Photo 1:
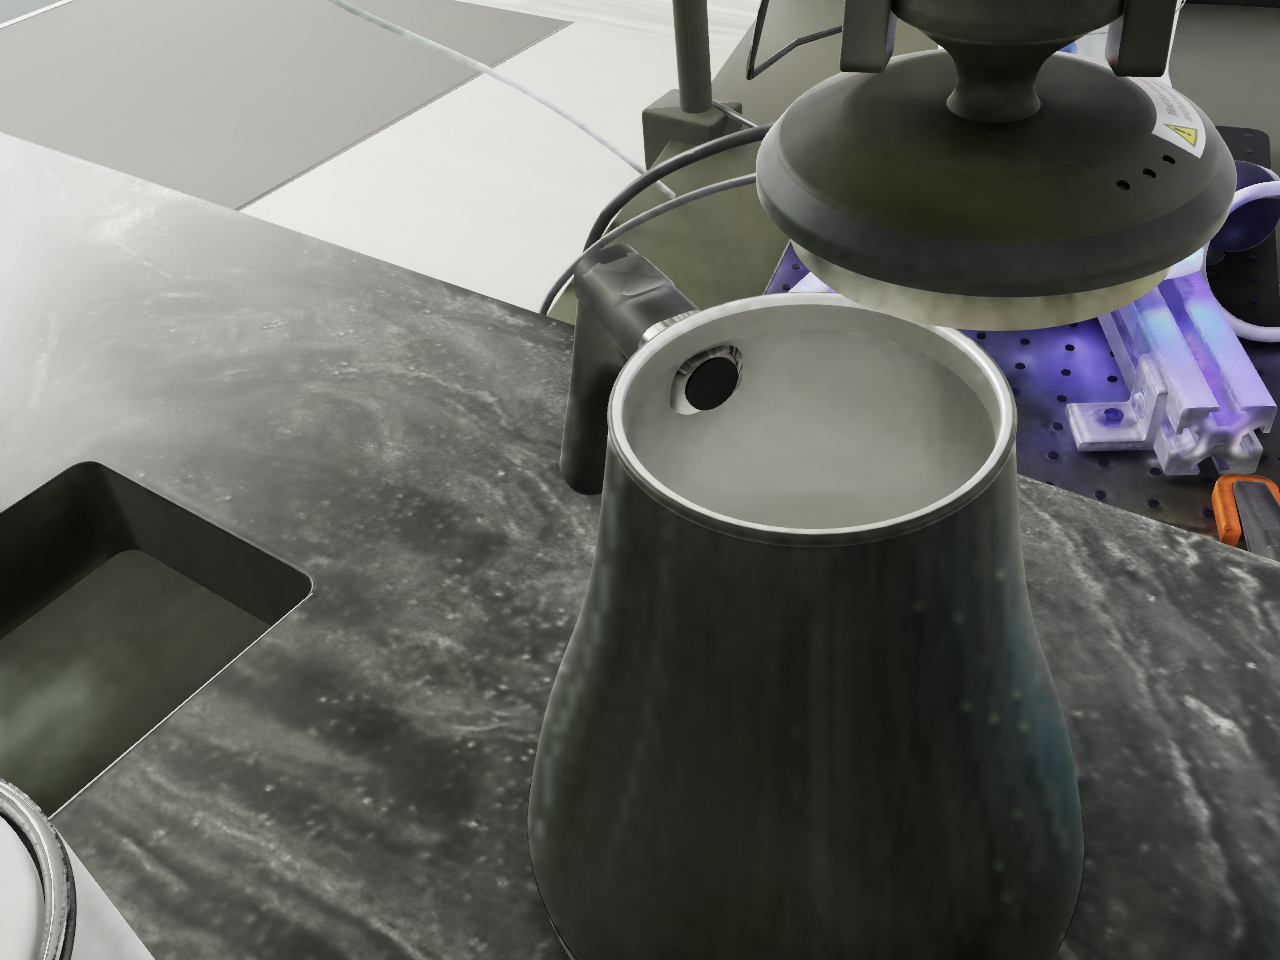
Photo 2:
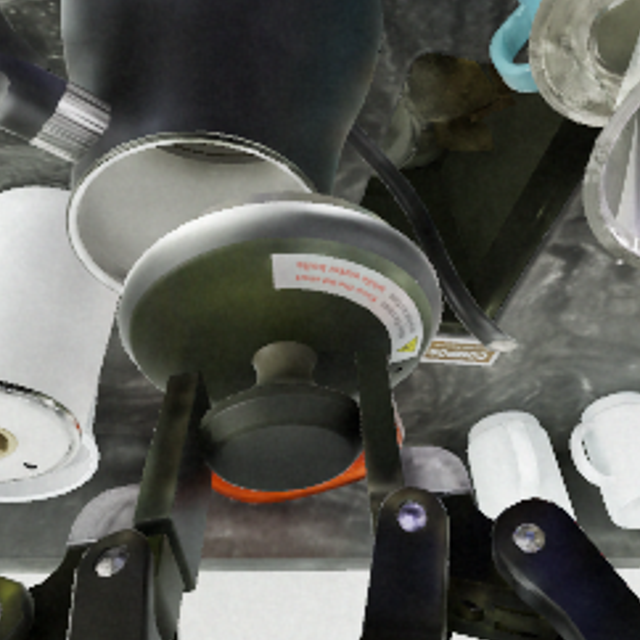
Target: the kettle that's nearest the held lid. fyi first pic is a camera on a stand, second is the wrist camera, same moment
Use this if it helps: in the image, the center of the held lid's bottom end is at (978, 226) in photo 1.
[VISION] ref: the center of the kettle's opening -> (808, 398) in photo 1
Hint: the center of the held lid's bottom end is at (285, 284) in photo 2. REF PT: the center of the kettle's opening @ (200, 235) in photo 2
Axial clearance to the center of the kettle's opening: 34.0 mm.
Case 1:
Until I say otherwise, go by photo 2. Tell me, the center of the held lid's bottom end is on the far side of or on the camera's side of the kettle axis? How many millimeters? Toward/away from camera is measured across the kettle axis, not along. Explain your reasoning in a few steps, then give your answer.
Photo 2: leading end at (285, 284), kettle at (200, 235)
Photo 1: leading end at (978, 226), kettle at (808, 398)
Let g be the gap along the axis, d the offset away from photo 2's camera, and s the offset to the right in photo 2
s ≈ 25.2 mm
In photo 2 it looks 10.7 mm out along the axis: 0.72 g + 0.69 d - 0.05 s = 10.7
In photo 1 it looks 32.0 mm out along the axis: 0.8 g - 0.56 d - 0.22 s = 32.0
Solving: g = 34.1 mm, d = -18.3 mm
So: camera's side, 18.3 mm

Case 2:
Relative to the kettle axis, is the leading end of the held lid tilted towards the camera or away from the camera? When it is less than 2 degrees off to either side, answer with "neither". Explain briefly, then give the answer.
Leading end at (285, 284)
30 mm back along its center line: (284, 384)
If it were straight, that would be at (285, 384)
The difference has a component of 0.3 px away from the camera
At about 2.44 px/mm, that's 0.3 / 2.44 = 0.1 mm
Its rear end leans asin(0.1 / 30) = 0° that way
So: neither
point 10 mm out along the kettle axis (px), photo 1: (809, 357)
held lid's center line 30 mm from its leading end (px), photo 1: (997, 66)
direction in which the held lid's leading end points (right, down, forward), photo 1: [0.08, 0.75, 0.66]
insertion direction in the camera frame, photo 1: [0.07, 0.75, 0.65]
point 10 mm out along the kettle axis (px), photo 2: (197, 259)
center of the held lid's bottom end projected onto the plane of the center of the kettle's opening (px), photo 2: (285, 197)
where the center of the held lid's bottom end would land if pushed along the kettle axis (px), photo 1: (958, 376)
